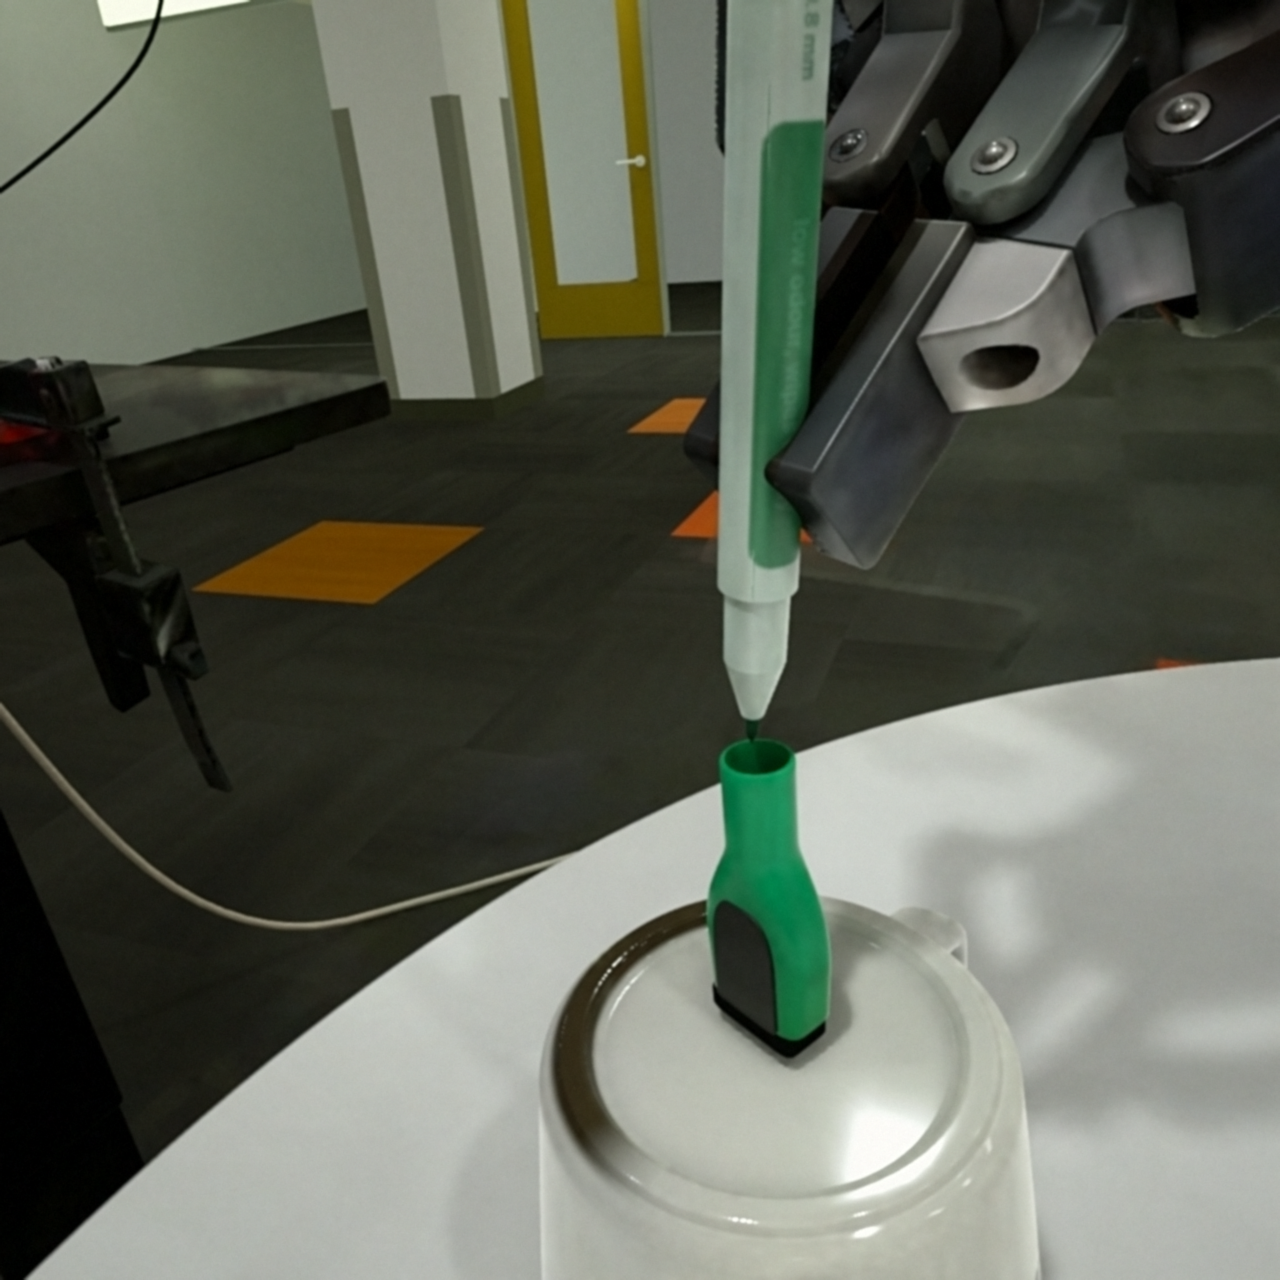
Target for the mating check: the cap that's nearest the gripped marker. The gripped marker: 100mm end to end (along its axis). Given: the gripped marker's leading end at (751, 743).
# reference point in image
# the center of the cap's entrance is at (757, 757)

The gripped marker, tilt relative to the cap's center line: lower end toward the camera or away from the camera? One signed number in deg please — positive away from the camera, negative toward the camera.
5
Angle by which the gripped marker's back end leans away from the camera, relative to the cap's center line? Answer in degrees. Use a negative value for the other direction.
-5
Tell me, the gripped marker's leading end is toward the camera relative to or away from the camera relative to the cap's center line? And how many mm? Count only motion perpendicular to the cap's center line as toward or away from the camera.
0.5 mm away
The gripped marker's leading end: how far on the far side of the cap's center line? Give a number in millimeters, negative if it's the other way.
0.5
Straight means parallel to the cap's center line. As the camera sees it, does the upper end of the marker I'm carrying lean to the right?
Yes
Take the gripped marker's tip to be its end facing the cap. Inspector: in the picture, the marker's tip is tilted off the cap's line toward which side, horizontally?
Left
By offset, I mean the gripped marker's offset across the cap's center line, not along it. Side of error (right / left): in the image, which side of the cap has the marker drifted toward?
Left
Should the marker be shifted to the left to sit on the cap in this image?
No
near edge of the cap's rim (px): (758, 774)
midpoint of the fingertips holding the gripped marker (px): (775, 511)
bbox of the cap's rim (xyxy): [724, 740, 790, 774]
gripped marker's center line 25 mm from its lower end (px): (757, 584)
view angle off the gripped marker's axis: 55 degrees
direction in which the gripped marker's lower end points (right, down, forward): [0.02, 0.87, 0.49]
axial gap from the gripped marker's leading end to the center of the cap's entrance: 1.9 mm
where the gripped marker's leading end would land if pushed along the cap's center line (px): (751, 755)
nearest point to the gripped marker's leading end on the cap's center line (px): (756, 745)
